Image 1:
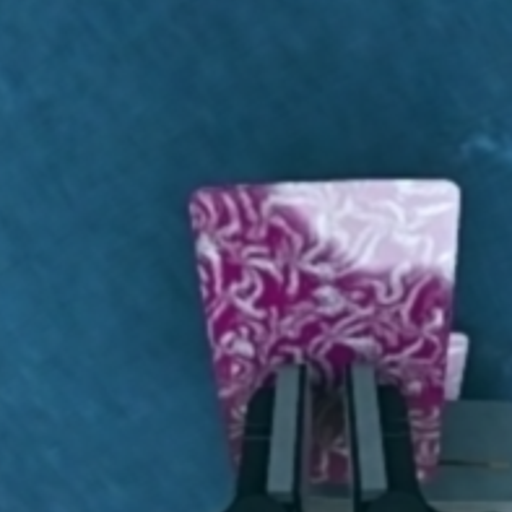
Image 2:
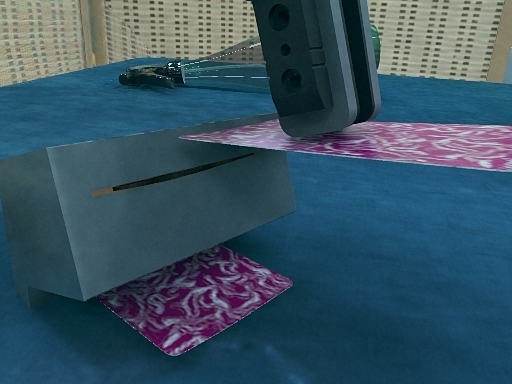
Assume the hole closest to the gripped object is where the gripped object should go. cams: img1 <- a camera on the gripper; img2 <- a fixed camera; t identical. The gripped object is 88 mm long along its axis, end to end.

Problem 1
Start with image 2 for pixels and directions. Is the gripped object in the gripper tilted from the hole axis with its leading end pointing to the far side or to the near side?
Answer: near side
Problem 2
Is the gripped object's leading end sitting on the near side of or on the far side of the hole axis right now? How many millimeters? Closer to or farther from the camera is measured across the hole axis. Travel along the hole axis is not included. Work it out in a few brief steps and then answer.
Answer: Image 2: leading end at (235, 127), hole at (193, 170)
Image 1: leading end at (334, 483), hole at (396, 460)
Let g be the gap along the axis, d the offset away from image 2's camera, and s the offset downward in image 2
s ≈ -11.8 mm
In image 2 it looks 15.8 mm out along the axis: 0.63 g + 0.77 d + 0.05 s = 15.8
In image 1 it looks -15.6 mm across the axis (right is positive): -0.98 d - 0.2 s = -15.6
Solving: g = 3.6 mm, d = 18.3 mm
Answer: 18.3 mm to the far side
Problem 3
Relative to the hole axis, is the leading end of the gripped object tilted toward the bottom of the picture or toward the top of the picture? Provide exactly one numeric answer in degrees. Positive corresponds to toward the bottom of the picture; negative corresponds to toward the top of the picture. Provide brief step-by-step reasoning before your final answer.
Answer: Leading end at (235, 127)
50 mm back along its center line: (377, 136)
If it were straight, that would be at (368, 101)
The difference has a component of 35.8 px toward the bottom of the picture
At about 3.75 px/mm, that's 35.8 / 3.75 = 9.5 mm
Its back end leans asin(9.5 / 50) = 11° that way, so its leading end points toward the top of the picture
Answer: -11
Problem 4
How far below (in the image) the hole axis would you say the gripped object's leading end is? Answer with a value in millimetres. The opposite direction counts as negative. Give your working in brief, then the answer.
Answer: Leading end at (235, 127), hole at (193, 170)
Gap along the axis ≈ 3.5 mm
Pushed straight in, it lands at (228, 128)
Its miss has a component of 35.9 px toward the top of the picture
Scale that way ≈ 3.04 px/mm
Offset = 35.9 / 3.04 = 11.8 mm
Answer: -11.8
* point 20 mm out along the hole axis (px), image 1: (406, 419)
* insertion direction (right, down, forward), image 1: [-0.04, 0.67, 0.74]
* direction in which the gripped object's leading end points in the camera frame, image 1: [0.04, 0.80, 0.60]
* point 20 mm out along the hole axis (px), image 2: (238, 165)
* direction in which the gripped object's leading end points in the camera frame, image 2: [-0.80, -0.13, 0.58]
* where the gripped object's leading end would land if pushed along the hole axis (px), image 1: (333, 489)
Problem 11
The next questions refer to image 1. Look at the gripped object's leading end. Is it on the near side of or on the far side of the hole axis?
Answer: near side
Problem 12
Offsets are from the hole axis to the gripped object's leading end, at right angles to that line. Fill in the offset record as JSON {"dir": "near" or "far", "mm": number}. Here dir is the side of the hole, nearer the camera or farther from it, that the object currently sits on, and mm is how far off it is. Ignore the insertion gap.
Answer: {"dir": "near", "mm": 14.0}
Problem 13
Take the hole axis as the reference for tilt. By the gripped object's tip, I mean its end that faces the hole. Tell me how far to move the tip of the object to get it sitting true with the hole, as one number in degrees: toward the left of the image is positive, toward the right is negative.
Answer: 7°
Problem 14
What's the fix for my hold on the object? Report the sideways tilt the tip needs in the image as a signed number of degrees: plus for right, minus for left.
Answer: -7°
